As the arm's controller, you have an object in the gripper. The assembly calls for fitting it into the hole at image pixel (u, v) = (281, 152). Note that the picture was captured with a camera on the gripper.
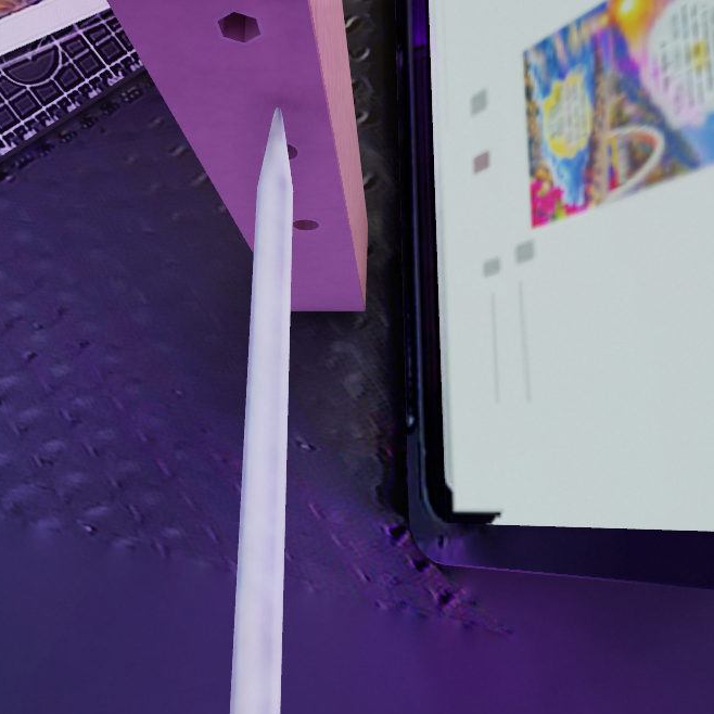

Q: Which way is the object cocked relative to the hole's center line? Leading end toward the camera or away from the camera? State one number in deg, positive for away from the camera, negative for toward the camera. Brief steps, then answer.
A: If it were straight, the object would be seen about 59° from end-on
It's seen about 44° from end-on
Its back end leans 59 - 44 = 15° toward the camera, so its leading end points away from the camera
Answer: 15
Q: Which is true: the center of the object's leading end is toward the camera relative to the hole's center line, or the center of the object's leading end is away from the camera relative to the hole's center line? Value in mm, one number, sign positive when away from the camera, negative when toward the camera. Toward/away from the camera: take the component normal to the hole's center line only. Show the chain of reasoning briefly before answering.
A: Leading end at (278, 109), hole at (281, 152)
Gap along the axis ≈ 1.8 mm
Pushed straight in, it lands at (278, 99)
Its miss has a component of 51.7 px toward the camera
Scale that way ≈ 2.75 px/mm
Offset = 51.7 / 2.75 = 18.8 mm
Answer: -18.8
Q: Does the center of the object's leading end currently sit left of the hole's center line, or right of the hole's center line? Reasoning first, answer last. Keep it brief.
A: Leading end at (278, 109), hole at (281, 152)
Gap along the axis ≈ 1.8 mm
Pushed straight in, it lands at (278, 99)
Its miss has a component of 5.0 px left
Scale that way ≈ 5.07 px/mm
Offset = 5.0 / 5.07 = 1.0 mm
Answer: left
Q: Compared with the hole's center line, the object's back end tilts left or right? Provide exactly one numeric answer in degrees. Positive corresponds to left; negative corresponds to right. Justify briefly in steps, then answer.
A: Leading end at (278, 109)
50 mm back along its center line: (269, 351)
If it were straight, that would be at (264, 377)
The difference has a component of 3.7 px right
At about 6.07 px/mm, that's 3.7 / 6.07 = 0.6 mm
Its back end leans asin(0.6 / 50) = 1° that way, so its leading end points left
Answer: -1
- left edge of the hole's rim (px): (264, 150)
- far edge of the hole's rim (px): (280, 160)
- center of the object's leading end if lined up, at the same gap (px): (280, 160)
